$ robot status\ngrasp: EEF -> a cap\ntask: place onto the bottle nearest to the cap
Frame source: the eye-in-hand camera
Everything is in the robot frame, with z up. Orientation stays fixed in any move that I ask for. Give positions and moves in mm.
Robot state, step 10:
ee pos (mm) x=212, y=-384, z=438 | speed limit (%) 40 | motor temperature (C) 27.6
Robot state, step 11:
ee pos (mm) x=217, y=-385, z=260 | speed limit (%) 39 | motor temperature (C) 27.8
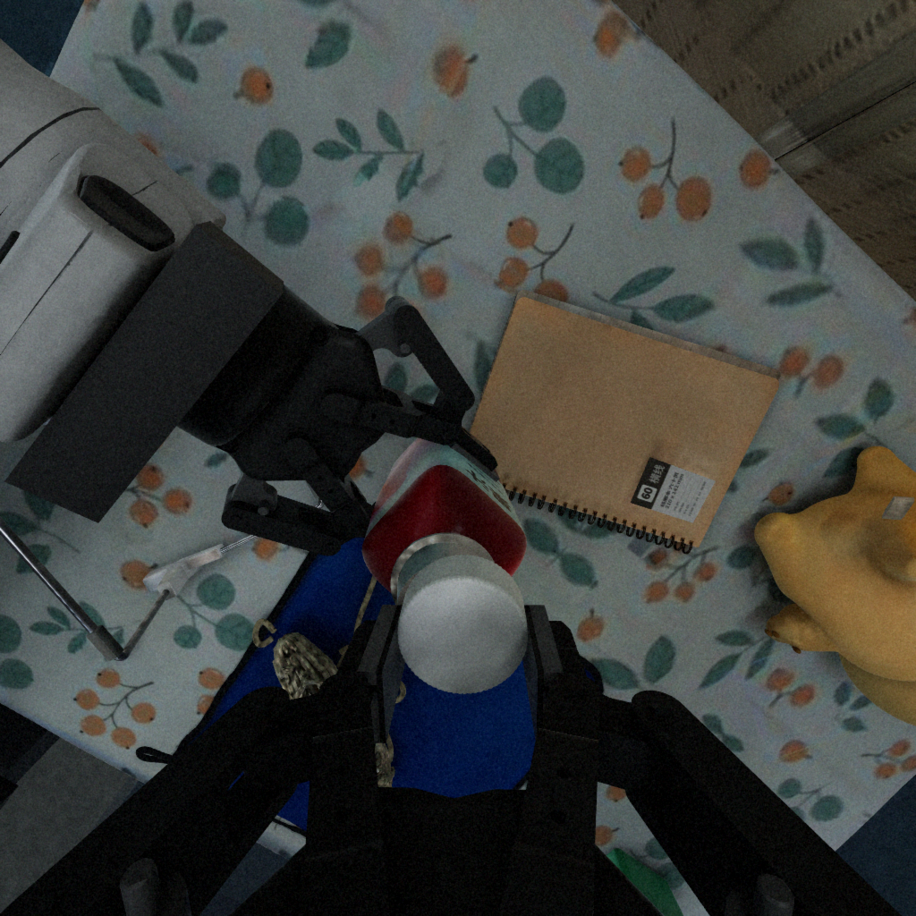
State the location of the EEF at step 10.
x=212, y=-384, z=438
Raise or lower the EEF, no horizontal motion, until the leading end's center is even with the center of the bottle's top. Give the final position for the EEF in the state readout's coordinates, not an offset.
x=217, y=-385, z=258
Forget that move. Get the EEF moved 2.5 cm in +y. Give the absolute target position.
x=217, y=-360, z=260
